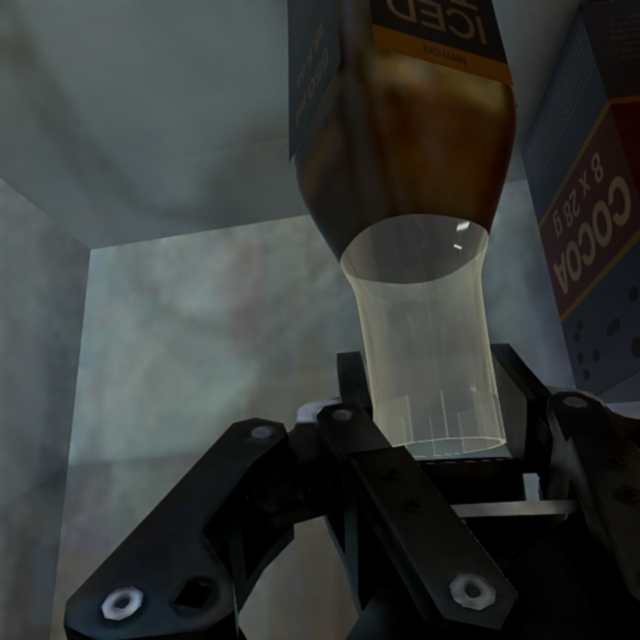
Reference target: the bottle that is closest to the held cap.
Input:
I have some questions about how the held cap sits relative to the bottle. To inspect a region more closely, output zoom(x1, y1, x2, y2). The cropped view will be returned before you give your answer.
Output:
zoom(280, 330, 540, 590)
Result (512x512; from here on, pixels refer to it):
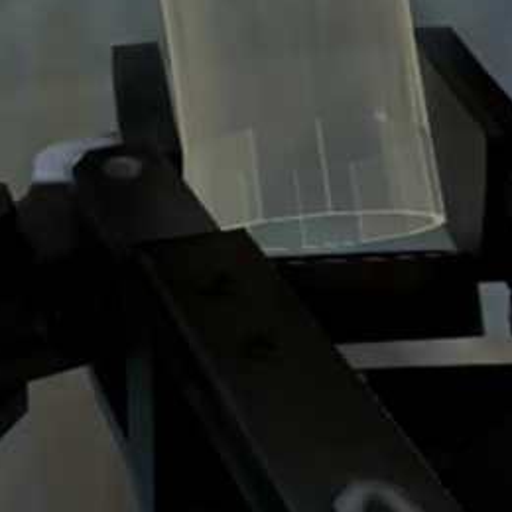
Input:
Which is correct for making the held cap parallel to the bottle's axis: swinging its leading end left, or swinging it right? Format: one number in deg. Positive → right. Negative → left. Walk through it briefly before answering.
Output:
Leading end at (316, 256)
10 mm back along its center line: (323, 333)
If it were straight, that would be at (326, 333)
The difference has a component of 2.9 px left
At about 7.59 px/mm, that's 2.9 / 7.59 = 0.4 mm
Its tail end leans asin(0.4 / 10) = 2° that way, so its leading end points right
Final answer: -2
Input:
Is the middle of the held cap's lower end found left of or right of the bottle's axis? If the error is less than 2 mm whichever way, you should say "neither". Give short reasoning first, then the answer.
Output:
Leading end at (316, 256), bottle at (316, 233)
Gap along the axis ≈ 3.4 mm
Pushed straight on, it lands at (312, 231)
Its miss has a component of 3.3 px left
Scale that way ≈ 7.33 px/mm
Offset = 3.3 / 7.33 = 0.5 mm
Final answer: neither
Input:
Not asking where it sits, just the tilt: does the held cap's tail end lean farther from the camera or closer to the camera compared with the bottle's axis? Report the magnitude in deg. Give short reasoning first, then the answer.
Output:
If it were straight, the held cap would be seen about 84° from end-on
It's seen about 92° from end-on
Its tail end leans 92 - 84 = 8° farther from the camera, so its leading end points closer to the camera
Final answer: 8 degrees farther
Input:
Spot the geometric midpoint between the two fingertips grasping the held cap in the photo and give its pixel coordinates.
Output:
(276, 92)
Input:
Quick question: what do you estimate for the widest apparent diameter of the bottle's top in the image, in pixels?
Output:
257
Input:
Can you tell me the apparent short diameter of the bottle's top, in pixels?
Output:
32
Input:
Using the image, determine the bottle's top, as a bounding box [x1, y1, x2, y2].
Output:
[190, 212, 446, 250]
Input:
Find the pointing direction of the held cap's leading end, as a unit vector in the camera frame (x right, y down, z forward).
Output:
[-0.05, -0.97, 0.23]
